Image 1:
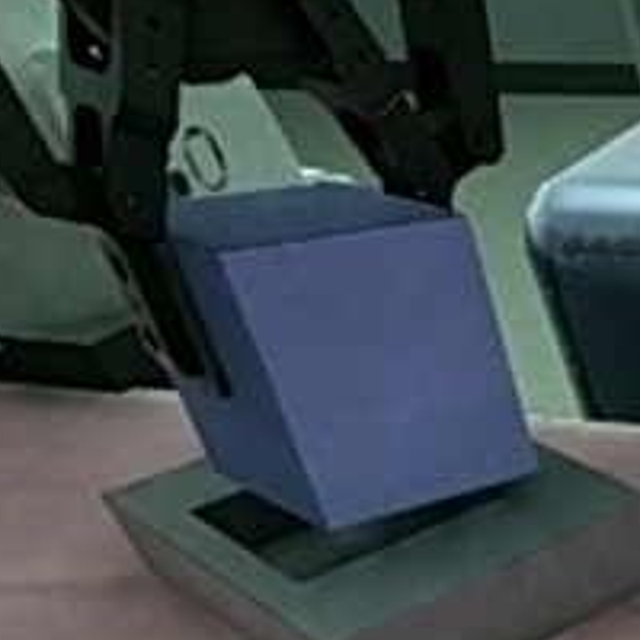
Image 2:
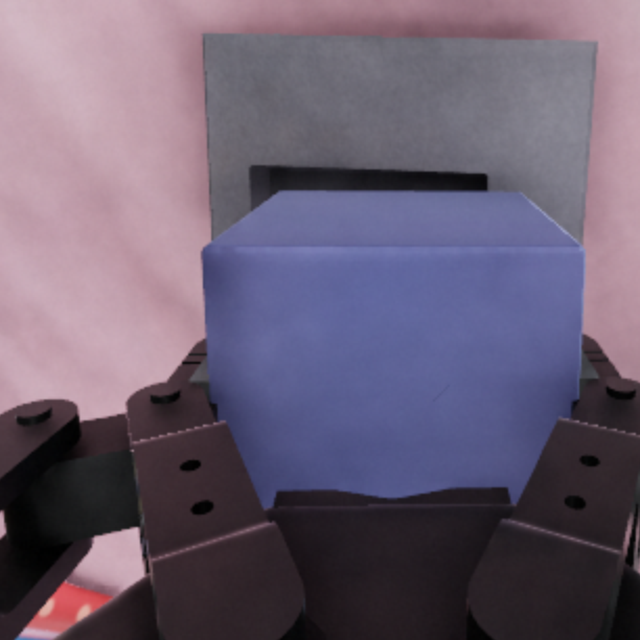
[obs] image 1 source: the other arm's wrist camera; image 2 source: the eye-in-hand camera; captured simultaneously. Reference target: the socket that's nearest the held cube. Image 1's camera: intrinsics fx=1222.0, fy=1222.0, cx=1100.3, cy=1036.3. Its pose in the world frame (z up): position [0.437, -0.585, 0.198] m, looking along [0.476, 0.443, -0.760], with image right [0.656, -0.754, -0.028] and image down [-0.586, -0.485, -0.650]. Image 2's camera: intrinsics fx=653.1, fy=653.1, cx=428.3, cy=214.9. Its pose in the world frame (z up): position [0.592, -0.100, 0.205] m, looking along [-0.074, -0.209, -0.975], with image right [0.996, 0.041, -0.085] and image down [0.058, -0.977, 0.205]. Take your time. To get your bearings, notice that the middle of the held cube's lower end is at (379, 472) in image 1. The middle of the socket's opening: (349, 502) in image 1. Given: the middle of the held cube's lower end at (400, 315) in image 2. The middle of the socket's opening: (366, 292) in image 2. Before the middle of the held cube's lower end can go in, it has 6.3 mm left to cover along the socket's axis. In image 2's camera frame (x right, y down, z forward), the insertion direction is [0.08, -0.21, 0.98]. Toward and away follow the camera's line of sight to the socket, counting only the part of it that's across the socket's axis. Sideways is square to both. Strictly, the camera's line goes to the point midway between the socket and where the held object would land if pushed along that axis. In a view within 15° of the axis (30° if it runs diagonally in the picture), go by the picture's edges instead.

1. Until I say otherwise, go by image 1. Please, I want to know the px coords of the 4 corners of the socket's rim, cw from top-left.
(186, 511), (390, 433), (510, 493), (299, 584)
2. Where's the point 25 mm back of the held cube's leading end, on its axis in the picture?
(346, 384)
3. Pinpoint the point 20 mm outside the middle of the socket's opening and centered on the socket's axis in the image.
(315, 436)
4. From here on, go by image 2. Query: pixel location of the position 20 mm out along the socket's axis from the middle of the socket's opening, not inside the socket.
(352, 316)
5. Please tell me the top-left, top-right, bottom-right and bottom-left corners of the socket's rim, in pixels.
(249, 164), (488, 173), (477, 412), (256, 398)
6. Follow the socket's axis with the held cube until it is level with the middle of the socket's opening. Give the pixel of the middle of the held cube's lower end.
(403, 307)
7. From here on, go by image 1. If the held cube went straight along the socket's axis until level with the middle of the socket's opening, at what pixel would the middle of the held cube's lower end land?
(388, 493)
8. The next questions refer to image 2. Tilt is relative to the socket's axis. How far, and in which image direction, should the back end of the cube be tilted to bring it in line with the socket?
5° to the left
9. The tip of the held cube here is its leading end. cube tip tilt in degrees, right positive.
-5
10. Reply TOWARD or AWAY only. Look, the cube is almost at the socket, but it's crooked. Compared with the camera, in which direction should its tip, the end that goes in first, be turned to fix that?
TOWARD
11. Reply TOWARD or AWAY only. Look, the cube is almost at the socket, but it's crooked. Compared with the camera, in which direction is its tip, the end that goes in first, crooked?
AWAY
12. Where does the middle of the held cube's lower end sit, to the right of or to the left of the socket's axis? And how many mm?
11.7 mm right
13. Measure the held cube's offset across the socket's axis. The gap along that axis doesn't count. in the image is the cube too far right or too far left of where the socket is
too far right
